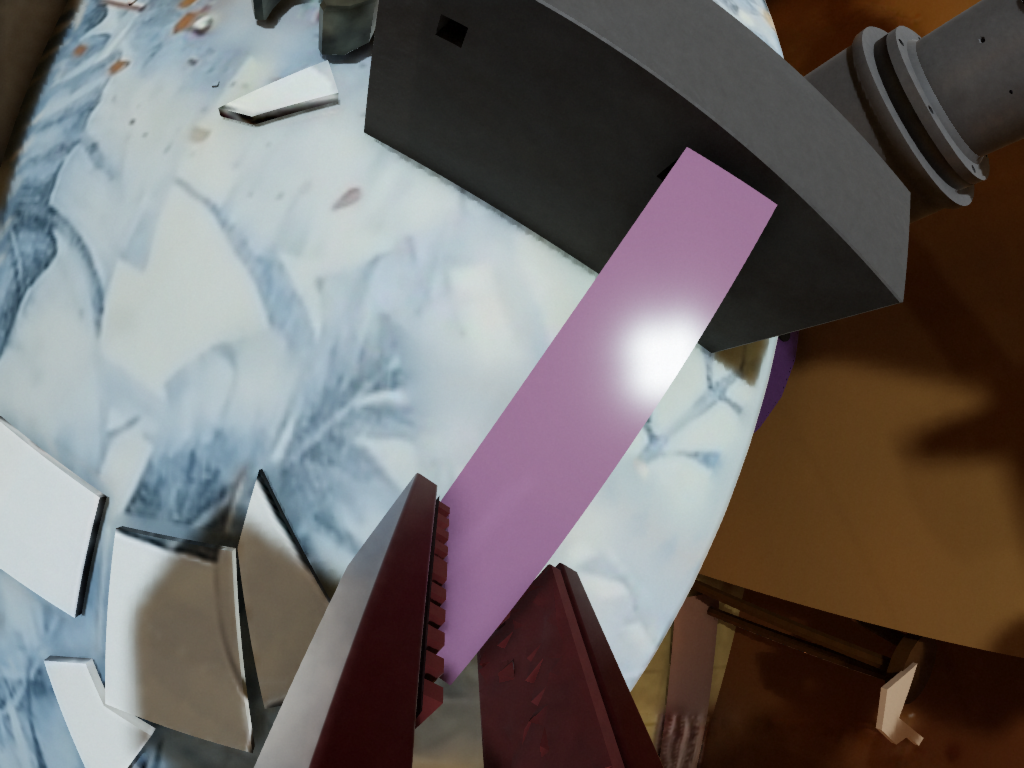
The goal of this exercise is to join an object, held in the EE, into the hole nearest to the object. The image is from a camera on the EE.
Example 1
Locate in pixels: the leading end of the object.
(729, 181)

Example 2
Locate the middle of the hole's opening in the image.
(709, 199)

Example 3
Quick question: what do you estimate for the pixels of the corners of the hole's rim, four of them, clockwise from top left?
(656, 176), (679, 157), (762, 224), (736, 238)

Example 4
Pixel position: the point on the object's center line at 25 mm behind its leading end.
(664, 283)

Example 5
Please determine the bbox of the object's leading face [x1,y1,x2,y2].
[681, 146, 777, 215]

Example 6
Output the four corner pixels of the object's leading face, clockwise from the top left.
(686, 146), (777, 204), (768, 215), (681, 160)

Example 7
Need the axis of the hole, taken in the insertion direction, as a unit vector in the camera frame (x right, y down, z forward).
[0.45, -0.86, 0.24]

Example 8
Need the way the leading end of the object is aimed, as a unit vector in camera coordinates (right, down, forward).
[0.57, -0.82, 0.04]

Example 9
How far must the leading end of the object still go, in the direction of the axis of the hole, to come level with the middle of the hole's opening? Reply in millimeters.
6.6 mm

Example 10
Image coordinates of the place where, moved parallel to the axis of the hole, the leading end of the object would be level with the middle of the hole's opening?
(736, 158)

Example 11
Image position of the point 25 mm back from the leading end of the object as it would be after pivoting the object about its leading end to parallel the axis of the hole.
(691, 285)

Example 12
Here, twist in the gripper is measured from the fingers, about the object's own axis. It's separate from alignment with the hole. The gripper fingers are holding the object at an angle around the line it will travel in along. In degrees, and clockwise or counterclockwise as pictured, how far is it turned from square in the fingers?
20 degrees, counterclockwise

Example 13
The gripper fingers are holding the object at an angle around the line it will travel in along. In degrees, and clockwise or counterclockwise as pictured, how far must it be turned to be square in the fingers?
20 degrees, clockwise

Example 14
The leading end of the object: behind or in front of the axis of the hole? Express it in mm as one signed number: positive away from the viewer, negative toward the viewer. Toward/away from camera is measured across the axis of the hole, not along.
-14.7

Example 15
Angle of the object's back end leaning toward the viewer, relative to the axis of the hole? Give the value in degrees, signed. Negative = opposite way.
-10

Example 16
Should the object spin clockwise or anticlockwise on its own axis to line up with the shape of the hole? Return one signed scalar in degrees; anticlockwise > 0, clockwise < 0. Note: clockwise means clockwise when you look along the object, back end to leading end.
-20

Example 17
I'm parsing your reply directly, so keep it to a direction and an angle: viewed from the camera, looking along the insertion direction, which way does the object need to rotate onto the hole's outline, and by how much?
clockwise 20°

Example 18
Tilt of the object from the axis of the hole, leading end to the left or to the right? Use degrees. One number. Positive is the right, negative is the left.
10

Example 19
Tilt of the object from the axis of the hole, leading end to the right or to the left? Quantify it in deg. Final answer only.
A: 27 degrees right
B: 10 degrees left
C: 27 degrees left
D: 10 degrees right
D

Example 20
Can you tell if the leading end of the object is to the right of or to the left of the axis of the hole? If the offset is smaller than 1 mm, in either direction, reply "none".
right

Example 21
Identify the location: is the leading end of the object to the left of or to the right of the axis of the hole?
right
